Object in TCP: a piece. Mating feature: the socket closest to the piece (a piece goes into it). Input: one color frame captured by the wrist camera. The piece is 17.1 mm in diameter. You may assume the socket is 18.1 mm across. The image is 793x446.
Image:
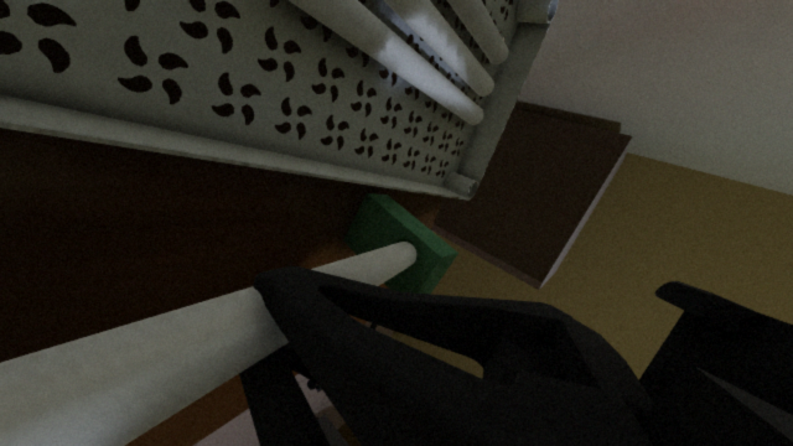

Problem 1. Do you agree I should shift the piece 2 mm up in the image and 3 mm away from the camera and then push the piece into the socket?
No. Swing the piece's tail end 4° up in the image and 17° away from the camera, pivoting on its leading end. Then make that move, and push it straight in.
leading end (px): (404, 254)
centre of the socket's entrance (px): (404, 251)
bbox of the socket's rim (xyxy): [394, 238, 415, 264]
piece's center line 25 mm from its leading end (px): (391, 260)
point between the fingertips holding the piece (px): (262, 302)
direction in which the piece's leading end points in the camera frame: [0.32, -0.03, 0.95]
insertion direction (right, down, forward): [0.59, -0.02, 0.81]
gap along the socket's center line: 5 mm
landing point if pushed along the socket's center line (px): (408, 253)
